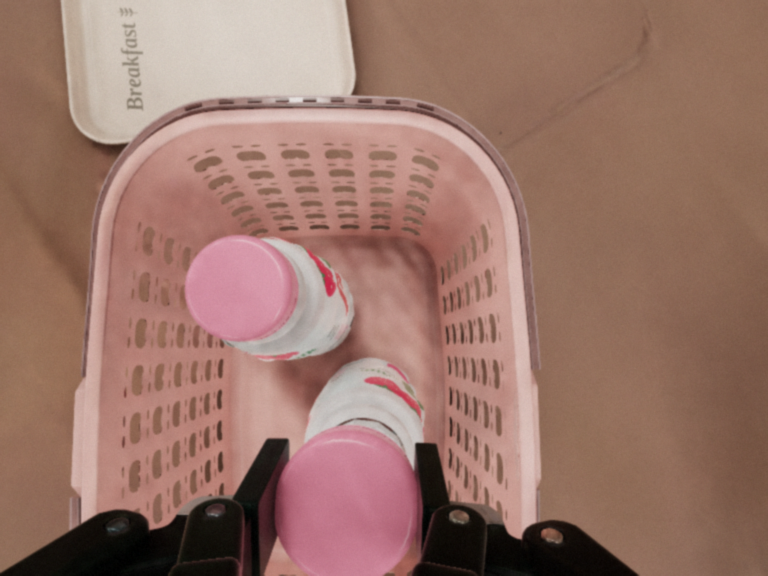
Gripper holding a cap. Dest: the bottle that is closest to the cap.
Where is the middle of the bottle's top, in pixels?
[360, 474]
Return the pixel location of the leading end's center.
[350, 494]
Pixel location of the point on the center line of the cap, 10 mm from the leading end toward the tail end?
[347, 502]
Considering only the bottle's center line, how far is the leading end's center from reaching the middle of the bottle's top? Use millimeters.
Can't tell exactly when looking along the axis: roughly 19 to 40 mm. A side view would help.
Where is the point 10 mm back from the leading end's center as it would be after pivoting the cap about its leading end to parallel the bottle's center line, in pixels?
[347, 505]
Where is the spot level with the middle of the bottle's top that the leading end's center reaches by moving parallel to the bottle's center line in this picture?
[355, 467]
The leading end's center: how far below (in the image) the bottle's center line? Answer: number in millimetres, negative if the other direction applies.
-2.5
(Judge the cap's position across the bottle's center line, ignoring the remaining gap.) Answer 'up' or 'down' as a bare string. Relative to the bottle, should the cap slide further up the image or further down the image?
down
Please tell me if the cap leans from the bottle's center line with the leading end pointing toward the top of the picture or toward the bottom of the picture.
down
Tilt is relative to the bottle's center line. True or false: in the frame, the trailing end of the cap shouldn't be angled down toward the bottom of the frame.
False
